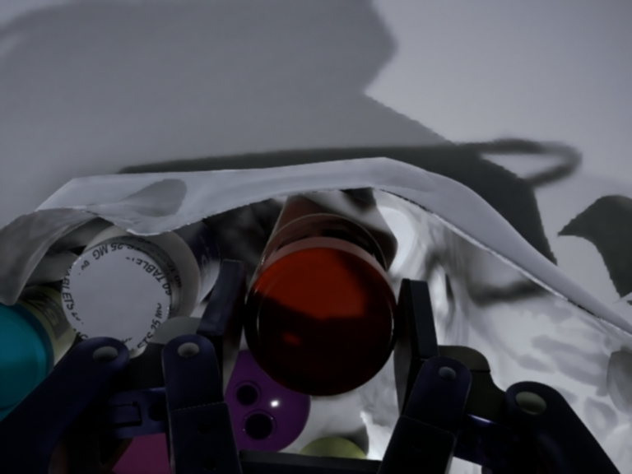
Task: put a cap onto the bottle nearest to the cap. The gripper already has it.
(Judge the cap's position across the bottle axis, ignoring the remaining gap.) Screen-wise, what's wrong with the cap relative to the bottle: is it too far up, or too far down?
It's too far down on the screen.
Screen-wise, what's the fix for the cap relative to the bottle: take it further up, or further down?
Take it further up on the screen.
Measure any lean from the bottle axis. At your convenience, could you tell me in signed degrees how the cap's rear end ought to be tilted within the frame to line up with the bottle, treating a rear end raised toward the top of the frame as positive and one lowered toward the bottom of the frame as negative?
+2°
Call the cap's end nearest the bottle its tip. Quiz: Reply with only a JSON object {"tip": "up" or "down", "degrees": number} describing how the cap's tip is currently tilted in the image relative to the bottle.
{"tip": "up", "degrees": 2}
